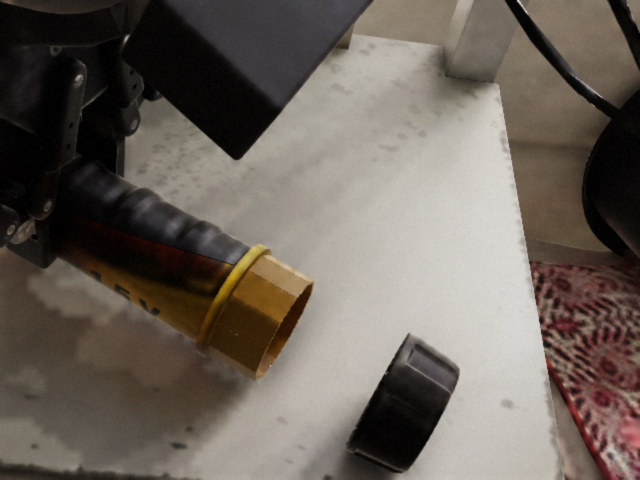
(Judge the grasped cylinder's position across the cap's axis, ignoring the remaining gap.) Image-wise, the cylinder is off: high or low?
High
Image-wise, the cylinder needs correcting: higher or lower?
Lower
